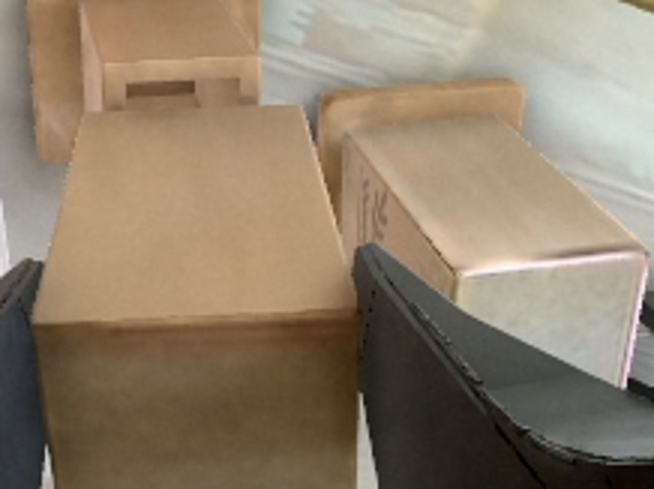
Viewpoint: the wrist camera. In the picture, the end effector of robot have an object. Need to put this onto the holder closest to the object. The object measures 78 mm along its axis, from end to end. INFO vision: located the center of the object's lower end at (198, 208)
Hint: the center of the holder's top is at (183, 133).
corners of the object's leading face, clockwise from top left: (81, 112), (303, 101), (304, 296), (101, 306)
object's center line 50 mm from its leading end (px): (201, 341)
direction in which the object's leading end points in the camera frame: [-0.04, -0.47, 0.88]
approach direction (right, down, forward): [-0.20, -0.49, 0.85]
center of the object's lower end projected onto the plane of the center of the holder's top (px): (192, 194)
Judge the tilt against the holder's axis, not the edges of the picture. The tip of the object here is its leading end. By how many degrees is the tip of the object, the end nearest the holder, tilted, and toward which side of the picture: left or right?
8.3° to the right
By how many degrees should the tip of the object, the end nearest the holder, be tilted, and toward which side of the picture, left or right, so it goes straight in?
8.3° to the left
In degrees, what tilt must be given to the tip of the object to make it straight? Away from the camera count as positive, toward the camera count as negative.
-4.8°
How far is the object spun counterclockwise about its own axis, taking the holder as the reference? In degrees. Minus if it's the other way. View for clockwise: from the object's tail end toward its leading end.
2.7
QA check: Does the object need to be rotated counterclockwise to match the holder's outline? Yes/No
No
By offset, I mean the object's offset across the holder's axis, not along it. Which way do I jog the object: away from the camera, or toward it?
toward
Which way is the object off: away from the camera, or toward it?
away
